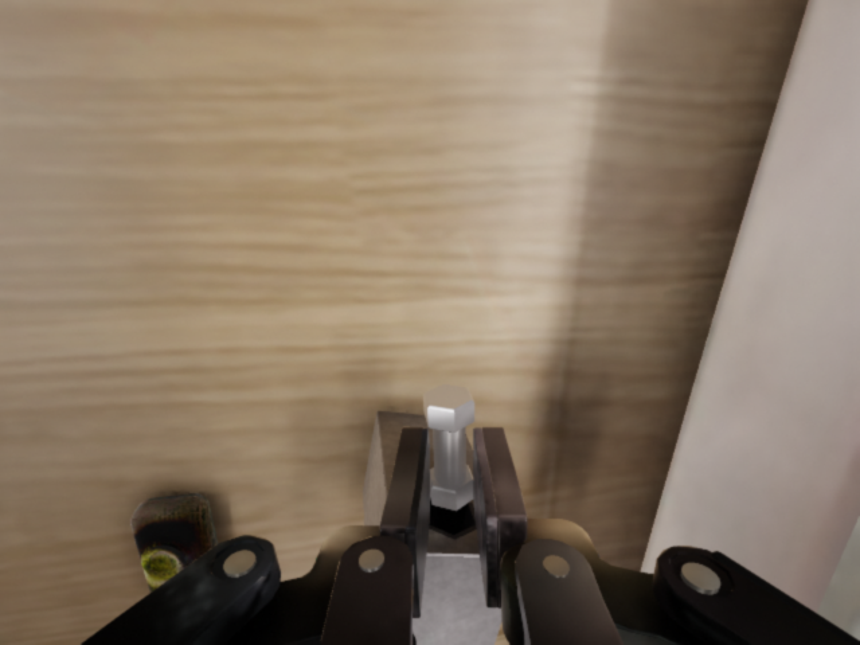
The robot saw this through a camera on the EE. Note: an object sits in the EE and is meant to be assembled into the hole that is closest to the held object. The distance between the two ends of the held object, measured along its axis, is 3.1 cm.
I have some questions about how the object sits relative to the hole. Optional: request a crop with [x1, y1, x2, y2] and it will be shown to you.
[330, 330, 580, 580]
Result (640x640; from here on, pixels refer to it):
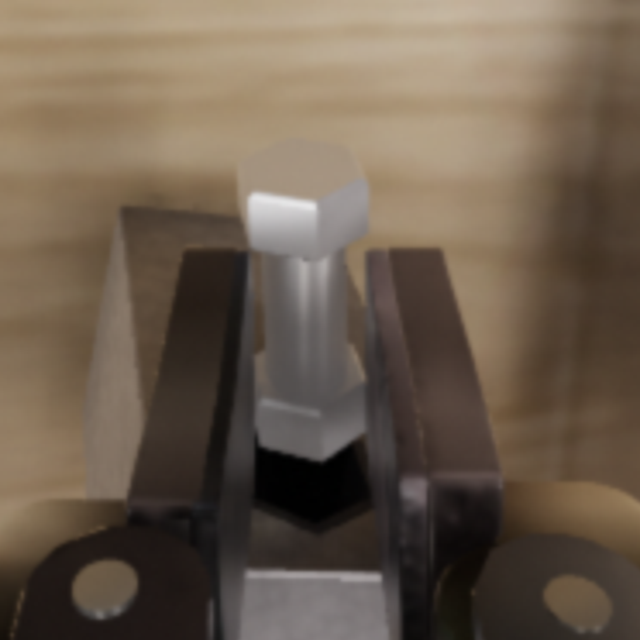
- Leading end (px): [308, 419]
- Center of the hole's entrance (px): [298, 467]
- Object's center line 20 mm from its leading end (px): [304, 263]
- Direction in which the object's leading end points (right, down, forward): [0.04, 0.93, 0.37]
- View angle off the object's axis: 47 degrees
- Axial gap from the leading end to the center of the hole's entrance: 4 mm
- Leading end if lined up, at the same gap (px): [306, 434]
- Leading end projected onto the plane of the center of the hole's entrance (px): [300, 451]
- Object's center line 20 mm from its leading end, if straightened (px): [348, 256]
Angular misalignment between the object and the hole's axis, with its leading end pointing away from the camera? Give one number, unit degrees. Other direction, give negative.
8
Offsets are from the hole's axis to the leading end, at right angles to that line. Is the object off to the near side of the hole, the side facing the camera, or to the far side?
far
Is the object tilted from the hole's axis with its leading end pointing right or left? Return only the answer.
Right
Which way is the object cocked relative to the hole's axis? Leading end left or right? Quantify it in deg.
12 degrees right
